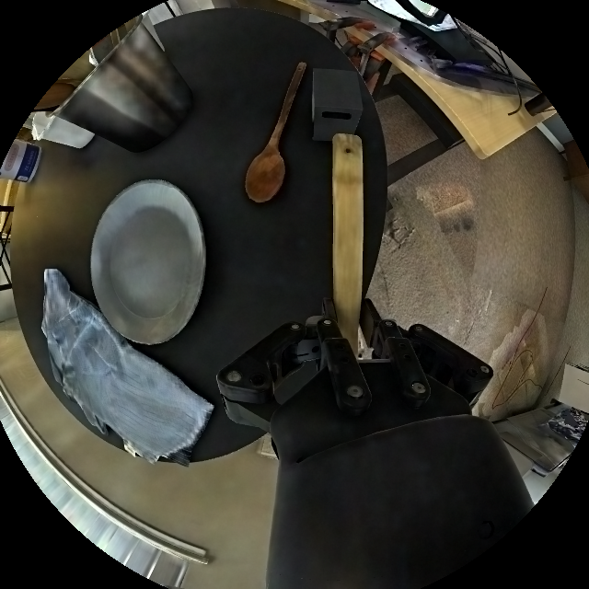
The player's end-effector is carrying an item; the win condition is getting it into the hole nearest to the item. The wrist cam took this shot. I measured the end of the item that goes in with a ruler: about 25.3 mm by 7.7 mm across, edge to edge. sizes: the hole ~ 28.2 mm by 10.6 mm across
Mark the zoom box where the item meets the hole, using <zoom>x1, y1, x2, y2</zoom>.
<zoom>260, 80, 450, 270</zoom>
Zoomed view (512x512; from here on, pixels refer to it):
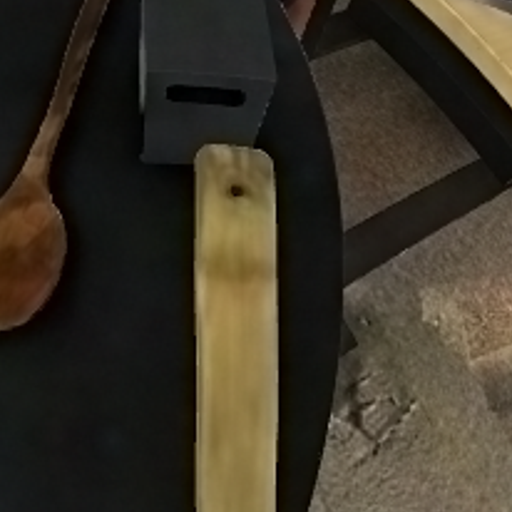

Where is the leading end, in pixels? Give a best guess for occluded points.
(233, 149)

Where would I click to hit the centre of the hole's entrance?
(206, 95)

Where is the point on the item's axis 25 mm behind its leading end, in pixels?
(237, 212)

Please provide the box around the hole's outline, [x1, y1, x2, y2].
[164, 85, 246, 106]

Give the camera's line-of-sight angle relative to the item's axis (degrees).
53

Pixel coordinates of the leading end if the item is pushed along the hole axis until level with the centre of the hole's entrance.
(228, 84)

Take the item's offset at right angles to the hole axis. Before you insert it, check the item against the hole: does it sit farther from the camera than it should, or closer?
Closer

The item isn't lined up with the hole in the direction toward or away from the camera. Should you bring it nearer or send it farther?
Farther

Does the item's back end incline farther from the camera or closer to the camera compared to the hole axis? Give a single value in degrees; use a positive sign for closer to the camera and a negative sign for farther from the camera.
+4

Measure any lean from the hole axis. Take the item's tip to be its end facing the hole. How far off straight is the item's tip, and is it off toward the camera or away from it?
4°, away from the camera
